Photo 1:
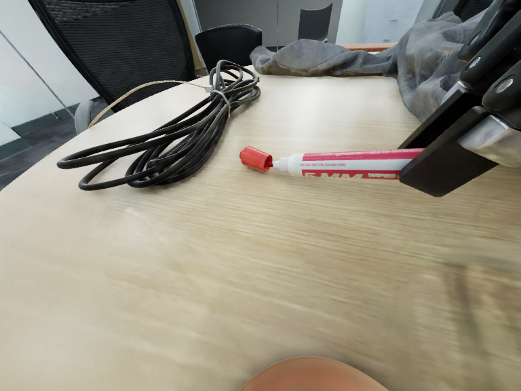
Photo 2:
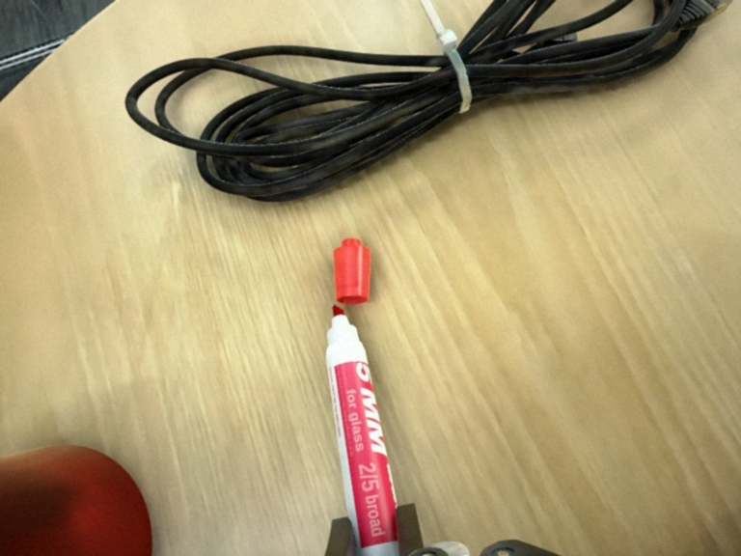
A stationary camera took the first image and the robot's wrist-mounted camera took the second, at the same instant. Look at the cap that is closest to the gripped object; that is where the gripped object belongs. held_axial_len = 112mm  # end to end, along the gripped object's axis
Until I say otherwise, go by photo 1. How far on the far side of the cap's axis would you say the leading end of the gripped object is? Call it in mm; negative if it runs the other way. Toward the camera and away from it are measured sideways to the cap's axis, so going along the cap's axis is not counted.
-7.8
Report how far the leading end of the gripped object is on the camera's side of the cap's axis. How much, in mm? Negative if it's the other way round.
7.8
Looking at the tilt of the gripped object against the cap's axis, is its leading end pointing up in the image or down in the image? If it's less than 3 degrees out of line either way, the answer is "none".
down
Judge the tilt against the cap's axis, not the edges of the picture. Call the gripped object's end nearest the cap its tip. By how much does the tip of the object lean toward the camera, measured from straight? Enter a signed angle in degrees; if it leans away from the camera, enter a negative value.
-2°
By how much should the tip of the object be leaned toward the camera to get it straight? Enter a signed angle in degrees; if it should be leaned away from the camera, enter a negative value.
2°
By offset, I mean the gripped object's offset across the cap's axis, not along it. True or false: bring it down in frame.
False
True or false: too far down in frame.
True
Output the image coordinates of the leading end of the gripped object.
[267, 165]
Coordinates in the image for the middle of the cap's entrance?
[268, 163]
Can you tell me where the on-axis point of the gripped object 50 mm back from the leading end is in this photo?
[333, 165]
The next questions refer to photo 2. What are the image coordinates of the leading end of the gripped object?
[335, 306]
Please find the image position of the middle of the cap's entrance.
[352, 300]
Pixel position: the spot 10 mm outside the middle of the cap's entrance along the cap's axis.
[352, 321]
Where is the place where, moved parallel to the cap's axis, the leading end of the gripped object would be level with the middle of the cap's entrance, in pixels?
[335, 298]
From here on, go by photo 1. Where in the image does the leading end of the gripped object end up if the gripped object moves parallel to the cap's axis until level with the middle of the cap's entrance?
[263, 163]
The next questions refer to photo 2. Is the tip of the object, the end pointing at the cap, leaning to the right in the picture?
No
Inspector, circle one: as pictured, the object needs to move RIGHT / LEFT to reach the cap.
Right
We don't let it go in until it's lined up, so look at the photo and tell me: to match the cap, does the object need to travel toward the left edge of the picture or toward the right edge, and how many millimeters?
Toward the right edge, 7.3 mm
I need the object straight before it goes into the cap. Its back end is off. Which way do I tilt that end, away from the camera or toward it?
Away from the camera.
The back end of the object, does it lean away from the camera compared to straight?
No
